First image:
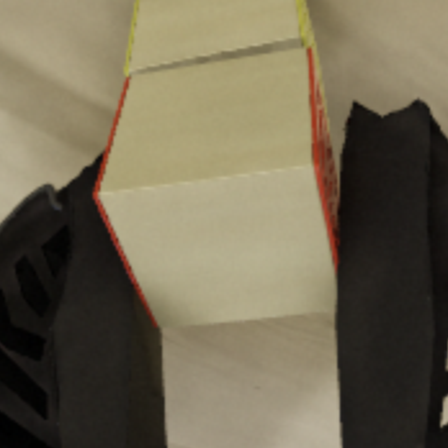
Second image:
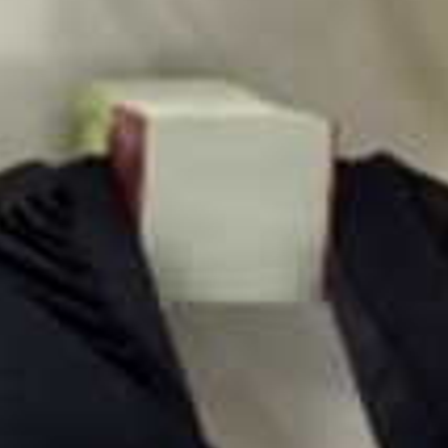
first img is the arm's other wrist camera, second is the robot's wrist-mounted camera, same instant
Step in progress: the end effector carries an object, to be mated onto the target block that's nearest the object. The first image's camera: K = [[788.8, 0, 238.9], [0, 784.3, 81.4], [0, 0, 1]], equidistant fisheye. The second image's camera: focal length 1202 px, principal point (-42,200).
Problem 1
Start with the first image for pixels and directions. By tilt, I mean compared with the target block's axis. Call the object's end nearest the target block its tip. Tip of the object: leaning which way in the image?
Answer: Right
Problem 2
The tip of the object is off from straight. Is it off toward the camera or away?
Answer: away
